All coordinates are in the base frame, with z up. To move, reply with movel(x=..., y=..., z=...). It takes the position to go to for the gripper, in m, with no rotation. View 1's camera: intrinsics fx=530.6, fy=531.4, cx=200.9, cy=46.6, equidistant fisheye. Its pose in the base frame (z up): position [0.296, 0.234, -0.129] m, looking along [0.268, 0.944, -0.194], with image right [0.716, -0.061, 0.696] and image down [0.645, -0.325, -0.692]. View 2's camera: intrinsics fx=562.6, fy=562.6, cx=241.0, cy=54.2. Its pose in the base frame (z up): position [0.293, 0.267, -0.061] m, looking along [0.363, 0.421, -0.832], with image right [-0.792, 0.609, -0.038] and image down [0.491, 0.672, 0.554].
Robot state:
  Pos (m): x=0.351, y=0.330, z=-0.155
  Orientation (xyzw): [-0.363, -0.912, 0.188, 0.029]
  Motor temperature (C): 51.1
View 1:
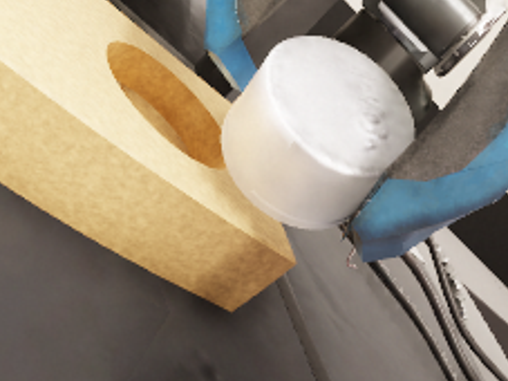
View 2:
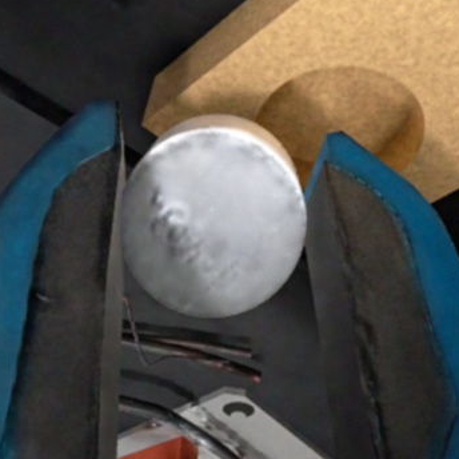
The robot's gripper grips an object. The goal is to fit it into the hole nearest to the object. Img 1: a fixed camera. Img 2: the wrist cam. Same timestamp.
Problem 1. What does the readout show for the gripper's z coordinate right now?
-0.155
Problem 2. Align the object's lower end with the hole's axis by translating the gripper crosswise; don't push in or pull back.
movel(x=0.322, y=0.342, z=-0.155)
